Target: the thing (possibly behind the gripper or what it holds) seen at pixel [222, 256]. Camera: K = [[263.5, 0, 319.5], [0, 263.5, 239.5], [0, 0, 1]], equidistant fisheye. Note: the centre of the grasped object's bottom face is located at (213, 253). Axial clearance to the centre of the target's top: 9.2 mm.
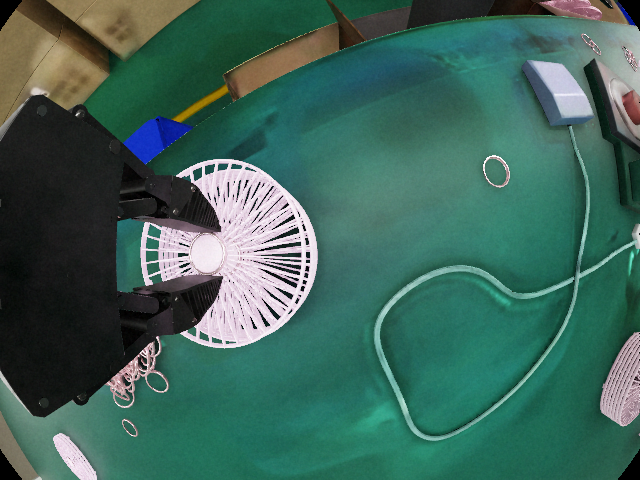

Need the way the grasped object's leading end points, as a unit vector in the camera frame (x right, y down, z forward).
[0.10, 0.04, 0.99]

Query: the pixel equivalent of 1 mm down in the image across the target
1.3

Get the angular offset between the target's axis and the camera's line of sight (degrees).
27°

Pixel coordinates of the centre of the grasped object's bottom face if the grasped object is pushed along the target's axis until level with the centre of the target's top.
(219, 253)

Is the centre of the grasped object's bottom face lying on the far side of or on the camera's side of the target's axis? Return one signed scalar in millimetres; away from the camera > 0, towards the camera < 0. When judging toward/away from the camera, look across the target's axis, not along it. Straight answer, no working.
+2.4

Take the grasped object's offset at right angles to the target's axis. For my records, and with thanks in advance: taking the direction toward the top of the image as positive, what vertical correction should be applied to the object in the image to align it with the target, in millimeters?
-2.2 mm

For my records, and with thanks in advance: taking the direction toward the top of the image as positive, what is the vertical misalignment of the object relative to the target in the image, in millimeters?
+2.2 mm
